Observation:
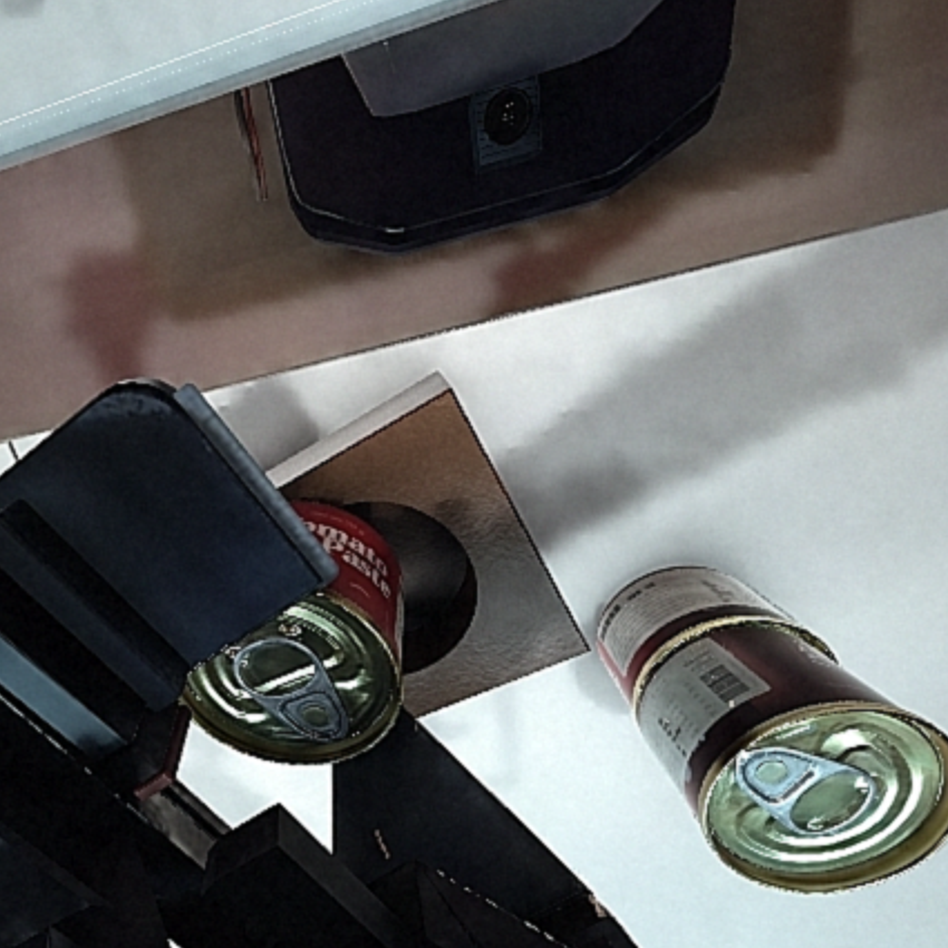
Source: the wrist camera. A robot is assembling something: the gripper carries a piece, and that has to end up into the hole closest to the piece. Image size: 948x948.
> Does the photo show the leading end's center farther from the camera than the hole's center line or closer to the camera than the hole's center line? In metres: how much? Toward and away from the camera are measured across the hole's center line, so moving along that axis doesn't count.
Closer, 0.002 m
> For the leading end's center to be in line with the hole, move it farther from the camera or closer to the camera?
Farther
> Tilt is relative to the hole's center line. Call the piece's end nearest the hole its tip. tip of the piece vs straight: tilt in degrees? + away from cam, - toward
-8°
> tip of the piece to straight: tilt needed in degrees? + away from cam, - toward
+8°
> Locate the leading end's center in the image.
(309, 582)
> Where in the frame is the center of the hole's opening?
(375, 595)
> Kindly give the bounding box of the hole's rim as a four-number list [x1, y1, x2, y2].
[277, 501, 477, 677]
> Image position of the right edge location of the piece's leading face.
(401, 601)
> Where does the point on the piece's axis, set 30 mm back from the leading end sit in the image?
(286, 656)
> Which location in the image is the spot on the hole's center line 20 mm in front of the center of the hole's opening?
(372, 633)
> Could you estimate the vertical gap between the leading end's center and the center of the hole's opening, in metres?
0.004 m
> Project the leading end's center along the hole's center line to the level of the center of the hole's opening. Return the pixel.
(311, 576)
